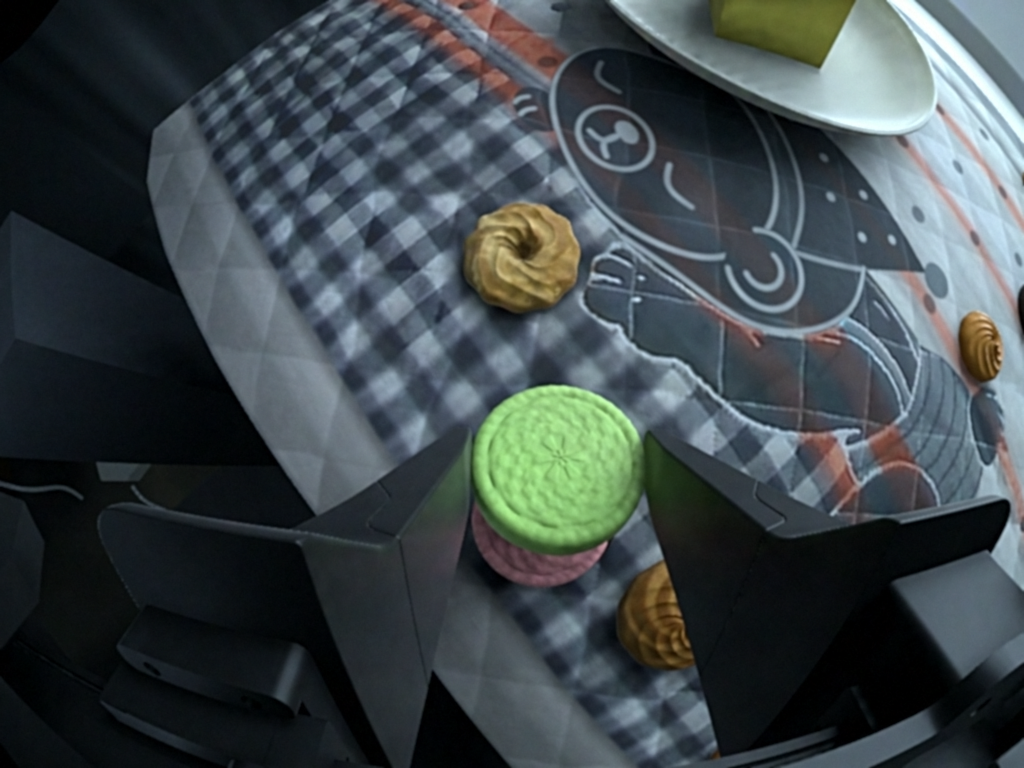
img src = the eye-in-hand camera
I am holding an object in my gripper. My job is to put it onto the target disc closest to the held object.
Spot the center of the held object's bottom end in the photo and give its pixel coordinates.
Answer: (556, 474)
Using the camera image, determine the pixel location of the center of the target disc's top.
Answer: (541, 521)
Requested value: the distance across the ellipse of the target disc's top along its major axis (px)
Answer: 138
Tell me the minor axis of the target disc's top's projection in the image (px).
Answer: 134
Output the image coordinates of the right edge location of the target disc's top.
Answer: (611, 519)
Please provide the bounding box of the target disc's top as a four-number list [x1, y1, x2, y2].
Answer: [473, 452, 610, 587]
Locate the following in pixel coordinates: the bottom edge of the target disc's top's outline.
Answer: (541, 588)
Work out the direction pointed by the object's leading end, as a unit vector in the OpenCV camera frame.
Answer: [-0.01, 0.56, 0.83]
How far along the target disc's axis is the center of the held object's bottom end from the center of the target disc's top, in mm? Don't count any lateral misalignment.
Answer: Hard to tell when looking along the axis: about 9 to 23 mm. A look from the side would help.
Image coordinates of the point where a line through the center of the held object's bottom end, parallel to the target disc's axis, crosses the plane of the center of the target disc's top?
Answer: (554, 473)
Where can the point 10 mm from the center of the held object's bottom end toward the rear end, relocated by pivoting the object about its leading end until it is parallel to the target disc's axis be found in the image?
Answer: (557, 476)
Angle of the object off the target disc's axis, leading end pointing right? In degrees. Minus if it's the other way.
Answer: -3.9
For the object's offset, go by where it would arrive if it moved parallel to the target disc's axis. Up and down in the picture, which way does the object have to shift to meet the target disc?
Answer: Down
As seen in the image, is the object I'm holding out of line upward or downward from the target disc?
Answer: upward
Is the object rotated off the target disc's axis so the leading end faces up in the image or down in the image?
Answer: Down
